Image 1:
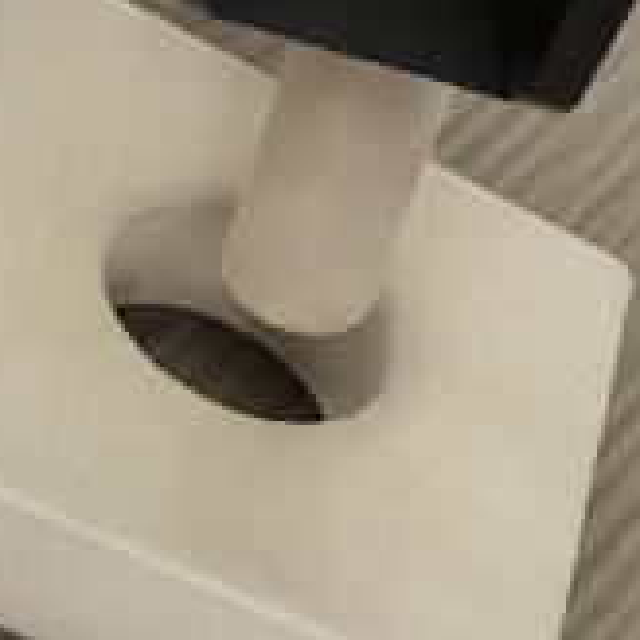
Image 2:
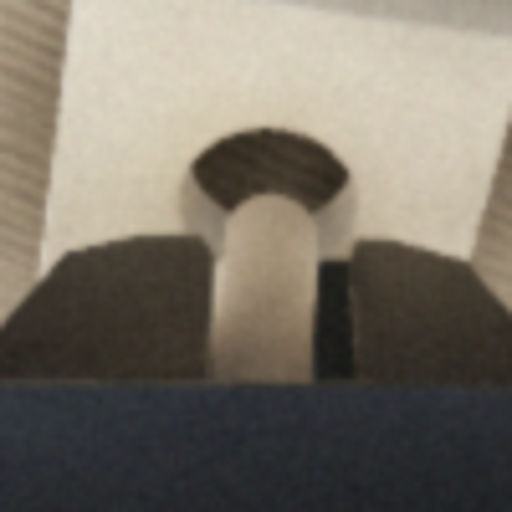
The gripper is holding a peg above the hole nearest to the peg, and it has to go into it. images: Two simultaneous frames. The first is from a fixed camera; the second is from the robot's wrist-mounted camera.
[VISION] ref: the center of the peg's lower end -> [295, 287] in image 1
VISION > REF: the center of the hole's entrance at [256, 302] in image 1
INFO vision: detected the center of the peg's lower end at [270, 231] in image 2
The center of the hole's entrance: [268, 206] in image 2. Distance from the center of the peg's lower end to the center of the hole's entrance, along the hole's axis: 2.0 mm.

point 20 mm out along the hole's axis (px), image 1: [395, 58]
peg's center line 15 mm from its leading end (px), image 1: [364, 91]
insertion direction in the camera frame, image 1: [-0.54, 0.62, 0.58]
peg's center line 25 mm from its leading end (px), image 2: [265, 365]
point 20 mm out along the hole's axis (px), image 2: [261, 333]
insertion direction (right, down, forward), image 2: [-0.03, -0.50, 0.86]
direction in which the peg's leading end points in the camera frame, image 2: [-0.05, -0.38, 0.93]
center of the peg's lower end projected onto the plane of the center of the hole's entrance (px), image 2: [271, 220]
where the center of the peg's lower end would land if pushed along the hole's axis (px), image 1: [283, 309]
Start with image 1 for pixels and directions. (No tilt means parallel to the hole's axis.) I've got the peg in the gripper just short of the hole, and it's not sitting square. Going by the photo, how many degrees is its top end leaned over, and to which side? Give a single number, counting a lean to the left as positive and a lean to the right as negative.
7.9°
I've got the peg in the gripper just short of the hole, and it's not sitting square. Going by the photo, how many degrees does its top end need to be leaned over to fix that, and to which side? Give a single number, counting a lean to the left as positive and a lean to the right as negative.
-7.9°
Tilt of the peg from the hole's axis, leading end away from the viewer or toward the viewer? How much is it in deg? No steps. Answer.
away, 1.3 degrees
